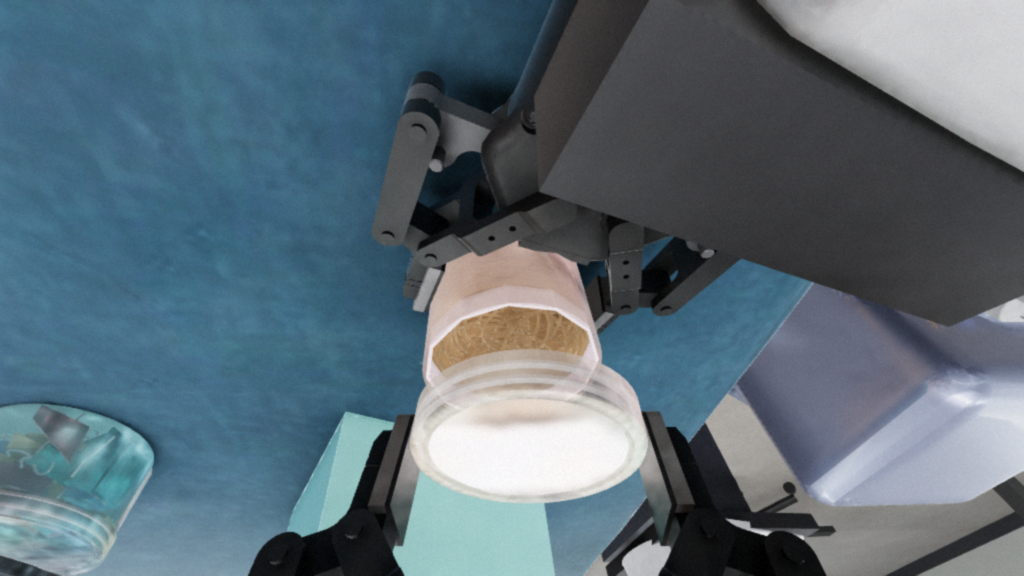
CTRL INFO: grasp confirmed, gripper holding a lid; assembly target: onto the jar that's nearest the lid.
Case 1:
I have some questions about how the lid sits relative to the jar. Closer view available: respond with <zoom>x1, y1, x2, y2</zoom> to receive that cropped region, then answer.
<zoom>280, 230, 590, 540</zoom>
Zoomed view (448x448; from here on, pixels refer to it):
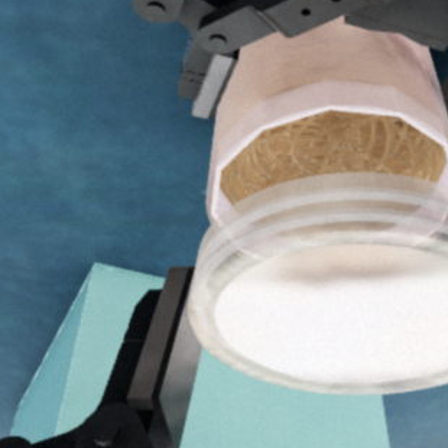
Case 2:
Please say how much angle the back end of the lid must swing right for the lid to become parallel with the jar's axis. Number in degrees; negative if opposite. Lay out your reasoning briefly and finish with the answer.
Leading end at x=357, y=273
10 mm back along its center line: x=358, y=310
If it were straight, that would be at x=362, y=308
The difference has a component of 4.4 px left
At about 3.99 px/mm, that's 4.4 / 3.99 = 1.1 mm
Its back end leans asin(1.1 / 10) = 6° that way, so its leading end points right
Answer: 6
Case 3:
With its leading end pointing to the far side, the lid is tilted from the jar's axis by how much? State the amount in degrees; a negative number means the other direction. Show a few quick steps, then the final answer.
If it were straight, the lid would be seen about 57° from end-on
It's seen about 60° from end-on
Its back end leans 60 - 57 = 3° to the far side, so its leading end points to the near side
Answer: -3
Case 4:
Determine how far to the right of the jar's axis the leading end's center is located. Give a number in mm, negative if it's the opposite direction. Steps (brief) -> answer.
Leading end at x=357, y=273, jar at x=333, y=200
Gap along the axis ≈ 28.0 mm
Pushed straight on, it lands at x=345, y=192
Its miss has a component of 13.6 px right
Scale that way ≈ 3.32 px/mm
Offset = 13.6 / 3.32 = 4.1 mm
Answer: 4.1
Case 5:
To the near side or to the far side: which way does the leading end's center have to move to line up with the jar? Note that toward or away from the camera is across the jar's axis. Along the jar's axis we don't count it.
far side
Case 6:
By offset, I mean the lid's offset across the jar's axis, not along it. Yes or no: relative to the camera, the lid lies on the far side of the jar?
No
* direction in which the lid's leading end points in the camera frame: [0.01, -0.67, 0.74]
